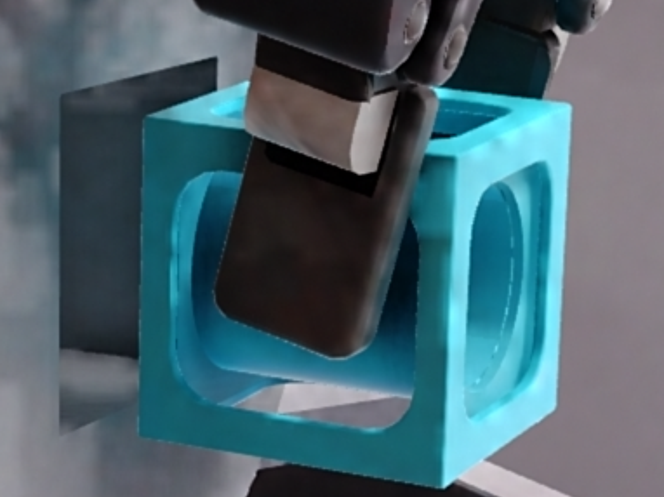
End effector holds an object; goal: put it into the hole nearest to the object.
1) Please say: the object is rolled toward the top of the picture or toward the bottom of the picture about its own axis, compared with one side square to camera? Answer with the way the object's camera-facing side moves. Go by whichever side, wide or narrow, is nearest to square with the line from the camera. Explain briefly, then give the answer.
Across its leading end, its midline runs from x=206, y=405 to x=213, y=86
Square to the camera, that would run from x=186, y=411 to x=233, y=84
So it's rolled about 16° toward the bottom of the picture
Answer: down
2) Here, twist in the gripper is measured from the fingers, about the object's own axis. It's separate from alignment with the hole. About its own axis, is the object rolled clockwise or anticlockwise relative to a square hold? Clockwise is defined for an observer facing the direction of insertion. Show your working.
Across its leading end, its midline runs from x=206, y=405 to x=213, y=86
Square in the fingers, that would run from x=203, y=406 to x=216, y=85
So it's rolled about 2° anticlockwise
Answer: anticlockwise
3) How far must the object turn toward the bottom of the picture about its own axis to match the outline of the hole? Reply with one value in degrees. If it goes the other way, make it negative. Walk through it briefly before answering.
Across its leading end, its midline runs from x=206, y=405 to x=213, y=86
Matched to the hole, that would run from x=204, y=406 to x=215, y=85
So it's rolled about 1° toward the bottom of the picture
Answer: -1
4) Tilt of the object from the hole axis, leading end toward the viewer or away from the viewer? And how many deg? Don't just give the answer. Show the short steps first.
If it were straight, the object would be seen about 64° from end-on
It's seen about 66° from end-on
Its back end leans 66 - 64 = 2° away from the viewer, so its leading end points toward the viewer
Answer: toward, 2 deg
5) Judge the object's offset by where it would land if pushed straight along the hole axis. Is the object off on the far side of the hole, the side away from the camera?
Yes
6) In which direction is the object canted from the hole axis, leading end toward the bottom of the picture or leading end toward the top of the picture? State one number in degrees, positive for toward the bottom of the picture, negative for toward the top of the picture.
-1
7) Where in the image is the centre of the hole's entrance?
x=141, y=239
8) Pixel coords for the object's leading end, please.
x=209, y=247
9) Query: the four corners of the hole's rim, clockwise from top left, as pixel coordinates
x=59, y=95, x=218, y=45, x=213, y=368, x=58, y=447
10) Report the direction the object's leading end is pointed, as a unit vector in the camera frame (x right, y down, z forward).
[-0.91, -0.13, 0.40]
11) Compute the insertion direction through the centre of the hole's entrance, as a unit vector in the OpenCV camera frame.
[-0.90, -0.11, 0.42]
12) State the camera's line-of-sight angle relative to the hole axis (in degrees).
63 deg
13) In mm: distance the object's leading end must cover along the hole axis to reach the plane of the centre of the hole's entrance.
6.1 mm
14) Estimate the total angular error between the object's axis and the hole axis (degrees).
2 deg
